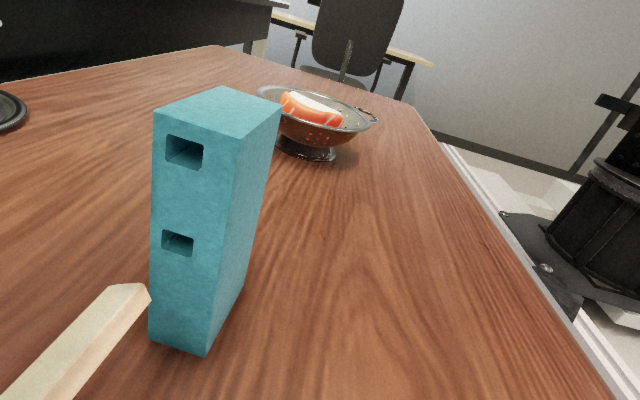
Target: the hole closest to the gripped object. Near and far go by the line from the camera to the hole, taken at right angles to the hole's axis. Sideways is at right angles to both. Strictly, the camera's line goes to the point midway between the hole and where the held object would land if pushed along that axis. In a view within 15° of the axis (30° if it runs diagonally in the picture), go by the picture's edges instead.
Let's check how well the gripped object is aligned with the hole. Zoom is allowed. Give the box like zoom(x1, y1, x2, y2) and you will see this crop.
zoom(50, 170, 250, 370)
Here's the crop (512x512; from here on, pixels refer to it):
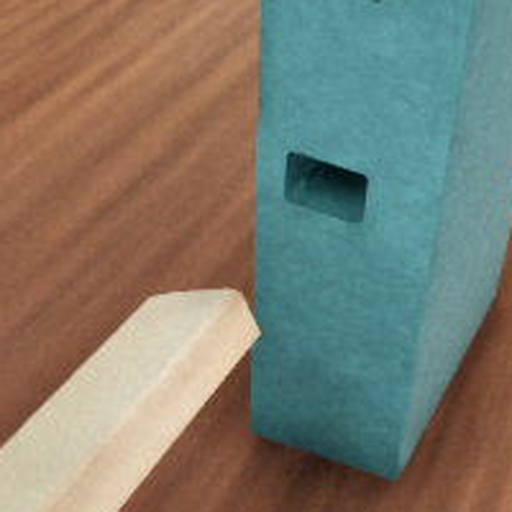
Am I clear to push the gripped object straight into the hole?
No. Turn the gripped object 21° clockwise, as seen from its back end. Then push it straight in.
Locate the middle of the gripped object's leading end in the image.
(213, 309)
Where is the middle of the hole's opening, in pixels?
(325, 188)
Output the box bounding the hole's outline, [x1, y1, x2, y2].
[284, 152, 367, 222]
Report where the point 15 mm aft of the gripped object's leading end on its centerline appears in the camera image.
(74, 465)
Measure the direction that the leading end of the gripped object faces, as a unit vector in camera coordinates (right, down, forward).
[0.16, -0.49, 0.86]
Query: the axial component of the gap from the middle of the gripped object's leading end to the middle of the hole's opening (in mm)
18 mm
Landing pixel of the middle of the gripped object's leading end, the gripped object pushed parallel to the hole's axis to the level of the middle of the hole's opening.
(326, 189)
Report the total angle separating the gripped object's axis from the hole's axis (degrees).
2°
